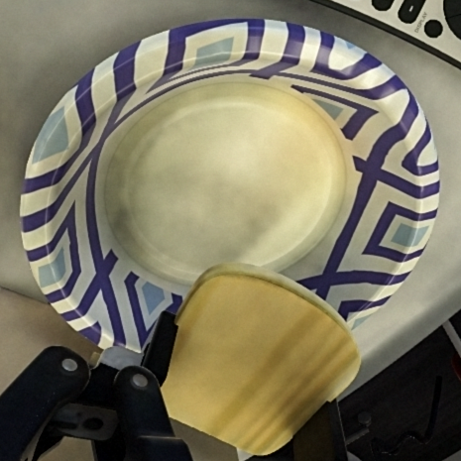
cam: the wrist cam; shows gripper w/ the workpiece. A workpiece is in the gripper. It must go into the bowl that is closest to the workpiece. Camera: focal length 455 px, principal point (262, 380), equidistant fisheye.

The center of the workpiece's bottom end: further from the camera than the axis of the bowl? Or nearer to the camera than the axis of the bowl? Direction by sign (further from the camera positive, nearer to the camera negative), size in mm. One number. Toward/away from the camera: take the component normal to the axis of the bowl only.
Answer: +33.9
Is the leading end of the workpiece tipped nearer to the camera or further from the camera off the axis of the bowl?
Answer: Further
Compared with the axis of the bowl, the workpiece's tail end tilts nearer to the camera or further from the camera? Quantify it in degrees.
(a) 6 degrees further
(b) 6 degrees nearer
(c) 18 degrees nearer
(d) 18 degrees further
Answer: c
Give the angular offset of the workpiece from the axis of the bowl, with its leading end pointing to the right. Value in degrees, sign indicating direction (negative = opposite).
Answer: +8
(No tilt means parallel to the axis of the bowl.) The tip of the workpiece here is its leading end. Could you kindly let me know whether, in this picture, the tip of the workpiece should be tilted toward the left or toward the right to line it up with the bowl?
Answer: The tip should be tilted toward the left.
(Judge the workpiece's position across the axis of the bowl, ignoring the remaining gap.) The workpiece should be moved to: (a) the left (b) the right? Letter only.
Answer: b
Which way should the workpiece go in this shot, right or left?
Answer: It should go right.
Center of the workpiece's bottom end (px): (250, 359)
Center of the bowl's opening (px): (241, 244)
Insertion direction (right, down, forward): [-0.20, -0.80, 0.56]
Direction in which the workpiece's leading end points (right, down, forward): [-0.01, -0.62, 0.78]
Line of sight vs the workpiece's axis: 36 degrees
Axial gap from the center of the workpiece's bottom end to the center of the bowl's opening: 23.3 mm
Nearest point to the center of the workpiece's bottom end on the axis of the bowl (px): (254, 290)
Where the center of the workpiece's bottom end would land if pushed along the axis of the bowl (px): (239, 313)
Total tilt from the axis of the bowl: 20 degrees
